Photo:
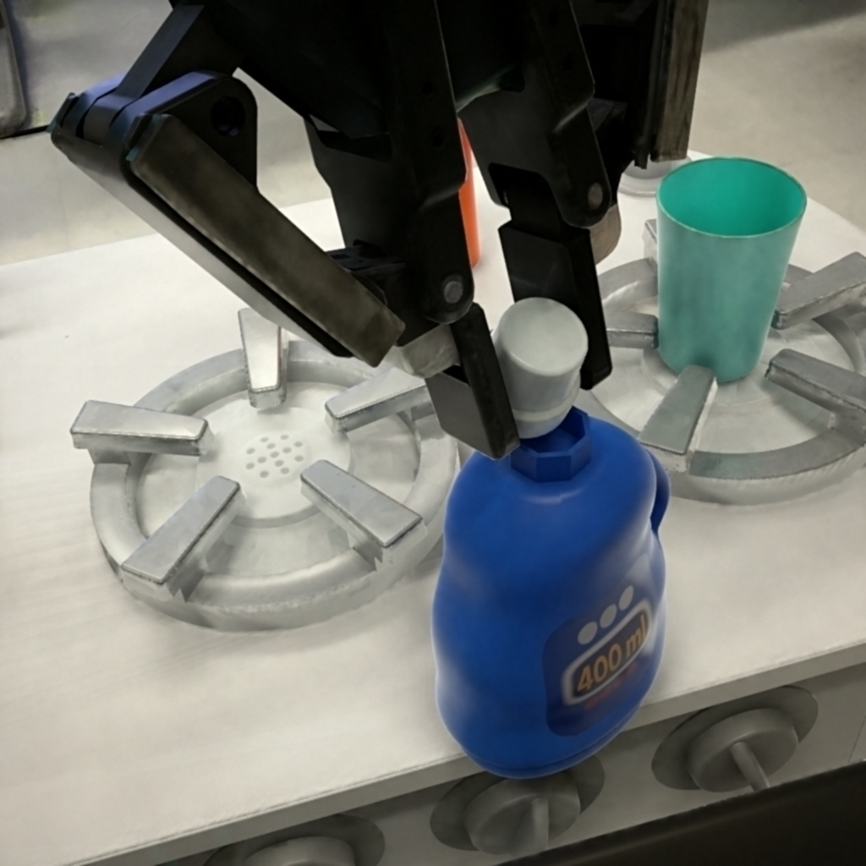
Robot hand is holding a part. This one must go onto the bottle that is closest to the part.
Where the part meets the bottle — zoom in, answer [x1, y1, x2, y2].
[370, 240, 630, 500]
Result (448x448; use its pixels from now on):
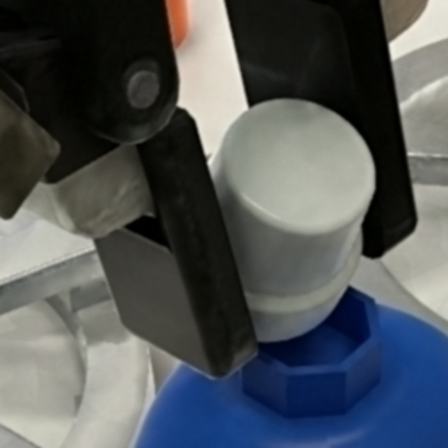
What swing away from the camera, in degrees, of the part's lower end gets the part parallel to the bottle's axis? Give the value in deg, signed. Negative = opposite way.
-17
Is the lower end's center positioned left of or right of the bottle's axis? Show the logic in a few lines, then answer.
Lower end at (251, 258), bottle at (308, 323)
Gap along the axis ≈ 7.8 mm
Pushed straight on, it lands at (253, 301)
Its miss has a component of 55.0 px left
Scale that way ≈ 7.57 px/mm
Offset = 55.0 / 7.57 = 7.3 mm
Answer: left
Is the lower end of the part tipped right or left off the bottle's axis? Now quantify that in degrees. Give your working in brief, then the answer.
Lower end at (251, 258)
20 mm back along its center line: (293, 177)
If it were straight, that would be at (248, 139)
The difference has a component of 43.8 px right
At about 8.19 px/mm, that's 43.8 / 8.19 = 5.3 mm
Its back end leans asin(5.3 / 20) = 15° that way, so its lower end points left
Answer: left, 15°
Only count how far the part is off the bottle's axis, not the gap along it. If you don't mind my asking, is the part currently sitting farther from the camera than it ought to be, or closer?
farther
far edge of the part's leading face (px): (259, 179)
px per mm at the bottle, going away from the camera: 5.3
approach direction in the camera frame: [0.07, 0.71, 0.70]
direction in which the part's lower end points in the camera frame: [-0.19, 0.46, 0.87]
